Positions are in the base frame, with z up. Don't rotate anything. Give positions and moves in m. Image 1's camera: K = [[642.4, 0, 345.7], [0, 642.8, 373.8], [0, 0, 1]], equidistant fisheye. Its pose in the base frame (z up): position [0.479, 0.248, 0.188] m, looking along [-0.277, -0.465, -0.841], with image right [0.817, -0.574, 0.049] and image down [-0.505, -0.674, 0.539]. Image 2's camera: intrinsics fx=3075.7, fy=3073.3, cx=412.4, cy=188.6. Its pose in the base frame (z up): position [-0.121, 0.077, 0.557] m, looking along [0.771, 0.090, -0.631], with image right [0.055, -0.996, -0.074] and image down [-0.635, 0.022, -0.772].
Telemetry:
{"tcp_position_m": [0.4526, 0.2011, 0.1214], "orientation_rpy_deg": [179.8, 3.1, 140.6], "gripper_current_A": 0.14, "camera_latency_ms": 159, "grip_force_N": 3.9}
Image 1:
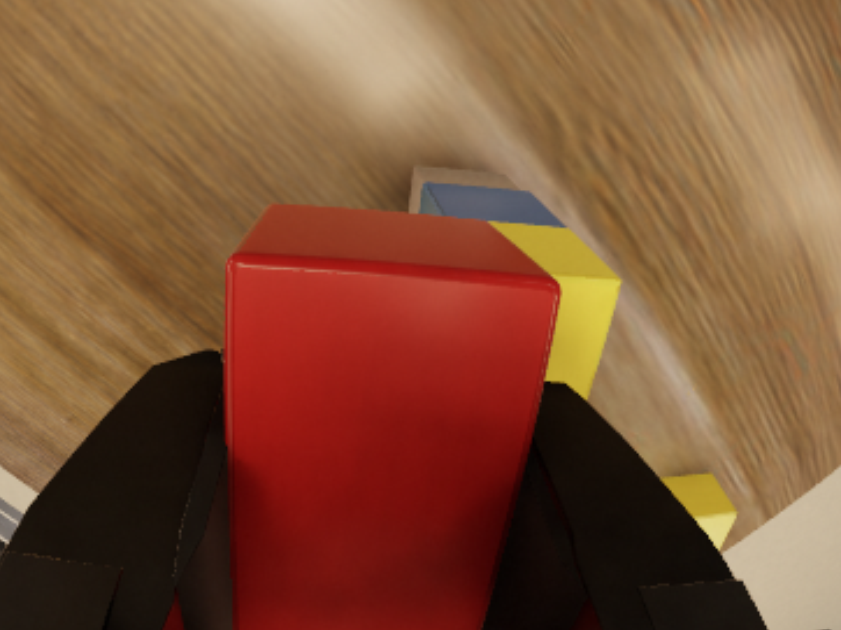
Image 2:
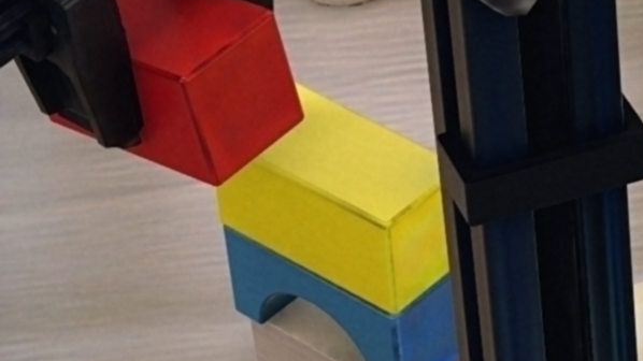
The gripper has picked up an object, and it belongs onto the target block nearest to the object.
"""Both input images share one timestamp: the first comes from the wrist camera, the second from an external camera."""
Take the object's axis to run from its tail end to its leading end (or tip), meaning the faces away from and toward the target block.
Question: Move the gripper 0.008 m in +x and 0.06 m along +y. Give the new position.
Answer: [0.4606, 0.2611, 0.1214]

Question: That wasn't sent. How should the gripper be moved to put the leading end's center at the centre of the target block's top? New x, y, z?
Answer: [0.4702, 0.1666, 0.0975]
